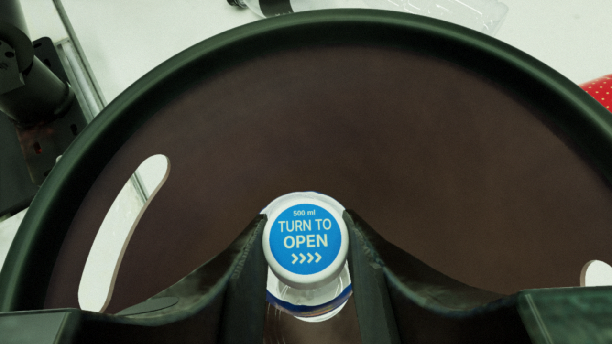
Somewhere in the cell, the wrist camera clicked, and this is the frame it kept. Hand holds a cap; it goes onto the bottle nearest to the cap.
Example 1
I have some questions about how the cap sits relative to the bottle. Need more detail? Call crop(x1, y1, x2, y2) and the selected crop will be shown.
crop(220, 124, 440, 344)
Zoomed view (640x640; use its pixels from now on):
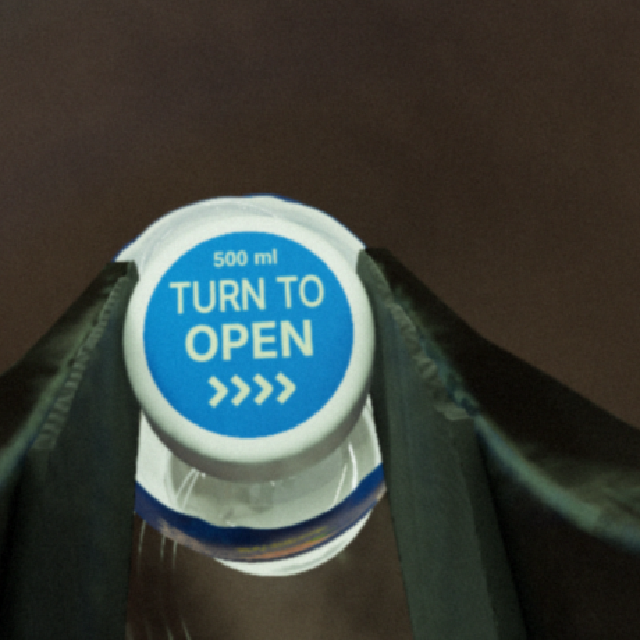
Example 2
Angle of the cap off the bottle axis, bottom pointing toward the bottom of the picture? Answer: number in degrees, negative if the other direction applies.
0
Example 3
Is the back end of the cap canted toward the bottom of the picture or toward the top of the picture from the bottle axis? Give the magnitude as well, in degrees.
0 deg
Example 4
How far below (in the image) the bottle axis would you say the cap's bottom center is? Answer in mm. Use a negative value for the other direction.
11
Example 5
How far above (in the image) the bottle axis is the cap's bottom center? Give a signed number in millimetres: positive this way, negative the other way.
-11
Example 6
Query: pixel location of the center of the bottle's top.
x=226, y=282
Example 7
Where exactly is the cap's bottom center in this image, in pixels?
x=252, y=359
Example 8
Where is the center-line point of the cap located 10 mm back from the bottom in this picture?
x=249, y=340
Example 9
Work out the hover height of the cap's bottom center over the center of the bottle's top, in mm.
1
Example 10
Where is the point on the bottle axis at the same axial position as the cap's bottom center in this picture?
x=225, y=280
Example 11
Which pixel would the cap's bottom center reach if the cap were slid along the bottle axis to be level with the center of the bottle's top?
x=253, y=361
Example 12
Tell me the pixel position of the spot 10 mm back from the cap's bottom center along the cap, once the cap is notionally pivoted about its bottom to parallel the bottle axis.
x=247, y=341
